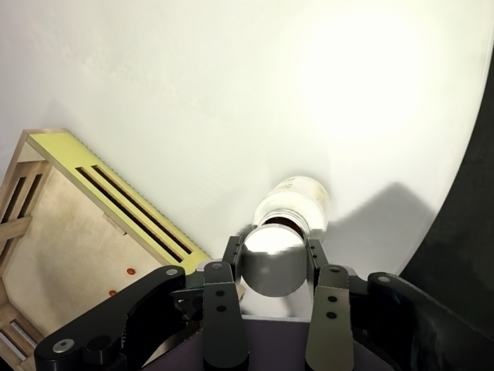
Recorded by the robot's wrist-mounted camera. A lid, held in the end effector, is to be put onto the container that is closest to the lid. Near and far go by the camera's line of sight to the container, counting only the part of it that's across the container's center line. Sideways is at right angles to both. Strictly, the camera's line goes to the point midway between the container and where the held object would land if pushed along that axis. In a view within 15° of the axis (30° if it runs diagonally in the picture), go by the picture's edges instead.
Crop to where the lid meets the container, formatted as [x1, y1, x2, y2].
[220, 180, 330, 290]
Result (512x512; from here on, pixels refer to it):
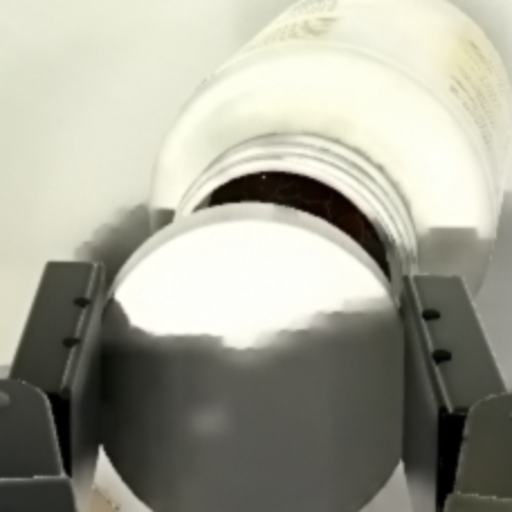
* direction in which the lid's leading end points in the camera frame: [0.08, -0.04, 1.00]
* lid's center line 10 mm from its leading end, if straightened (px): (232, 394)

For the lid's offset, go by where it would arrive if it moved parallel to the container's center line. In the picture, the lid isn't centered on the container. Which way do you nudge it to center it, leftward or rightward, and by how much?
Leftward, 2 mm

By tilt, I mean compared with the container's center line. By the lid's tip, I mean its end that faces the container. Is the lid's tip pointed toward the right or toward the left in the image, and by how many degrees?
Toward the left, 7°

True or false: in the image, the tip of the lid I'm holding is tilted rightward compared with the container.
False
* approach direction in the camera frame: [0.31, -0.20, 0.93]
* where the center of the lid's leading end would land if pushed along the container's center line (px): (296, 276)
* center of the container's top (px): (281, 274)

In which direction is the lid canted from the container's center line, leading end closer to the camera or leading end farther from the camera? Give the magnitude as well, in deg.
15° farther
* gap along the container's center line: 29 mm
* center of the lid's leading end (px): (251, 359)
